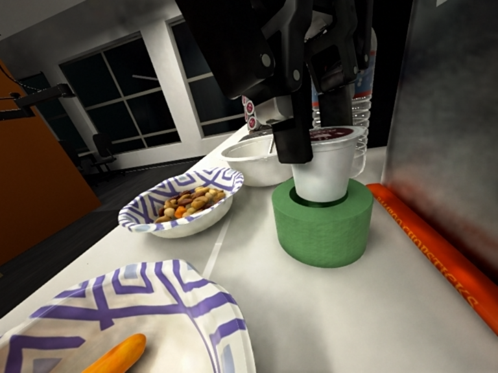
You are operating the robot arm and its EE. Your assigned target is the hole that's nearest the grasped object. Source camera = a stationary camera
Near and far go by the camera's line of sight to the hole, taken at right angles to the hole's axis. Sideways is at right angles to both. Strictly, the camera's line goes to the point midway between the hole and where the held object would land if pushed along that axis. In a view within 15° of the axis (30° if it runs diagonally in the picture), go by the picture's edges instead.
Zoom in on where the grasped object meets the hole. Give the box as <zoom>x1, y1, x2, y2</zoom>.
<zoom>240, 80, 370, 210</zoom>
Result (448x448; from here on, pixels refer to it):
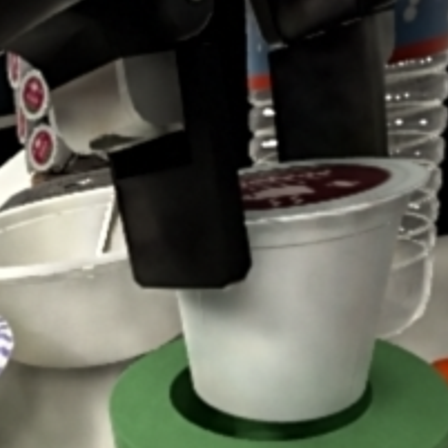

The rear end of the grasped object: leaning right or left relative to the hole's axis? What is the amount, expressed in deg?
0°

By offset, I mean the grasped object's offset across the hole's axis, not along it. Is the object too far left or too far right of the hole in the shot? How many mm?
Right, 2.2 mm

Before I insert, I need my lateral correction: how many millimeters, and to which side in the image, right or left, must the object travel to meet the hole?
2.2 mm, left

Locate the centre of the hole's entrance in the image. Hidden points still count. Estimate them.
[264, 387]

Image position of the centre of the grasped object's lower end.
[274, 382]

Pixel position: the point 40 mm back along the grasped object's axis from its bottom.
[274, 208]

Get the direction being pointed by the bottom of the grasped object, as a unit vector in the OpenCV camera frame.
[0.19, 0.89, 0.42]

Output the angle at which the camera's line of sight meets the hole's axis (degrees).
60°

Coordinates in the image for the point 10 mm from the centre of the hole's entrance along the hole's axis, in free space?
[263, 348]

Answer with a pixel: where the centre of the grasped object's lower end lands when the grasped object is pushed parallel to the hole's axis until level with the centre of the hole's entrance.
[274, 387]
